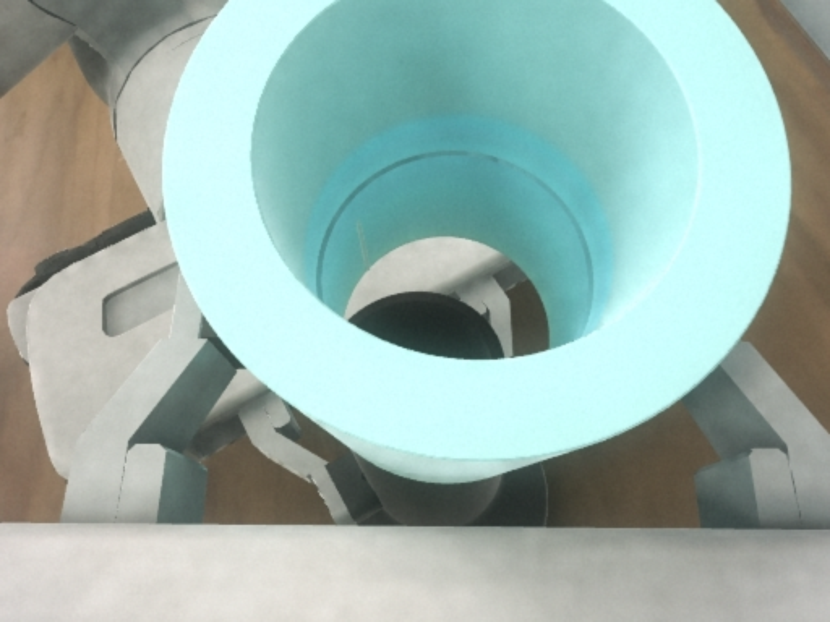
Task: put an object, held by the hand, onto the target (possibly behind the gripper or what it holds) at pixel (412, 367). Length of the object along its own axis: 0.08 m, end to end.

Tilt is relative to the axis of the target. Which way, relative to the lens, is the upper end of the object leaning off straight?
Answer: Toward the lens
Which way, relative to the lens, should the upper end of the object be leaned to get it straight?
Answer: Away from the lens
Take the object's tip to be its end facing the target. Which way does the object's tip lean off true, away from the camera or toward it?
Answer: Away
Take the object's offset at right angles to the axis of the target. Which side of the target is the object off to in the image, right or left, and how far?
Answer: Right, 8.6 mm
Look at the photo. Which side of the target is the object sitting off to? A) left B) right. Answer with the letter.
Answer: B
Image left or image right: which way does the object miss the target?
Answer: Image right
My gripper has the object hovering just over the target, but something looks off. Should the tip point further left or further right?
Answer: Further right.
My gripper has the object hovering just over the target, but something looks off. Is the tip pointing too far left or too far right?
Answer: Too far left.
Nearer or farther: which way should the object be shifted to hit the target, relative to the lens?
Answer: Farther
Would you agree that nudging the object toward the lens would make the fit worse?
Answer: Yes
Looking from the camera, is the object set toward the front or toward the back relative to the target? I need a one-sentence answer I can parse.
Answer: It is set toward the front.
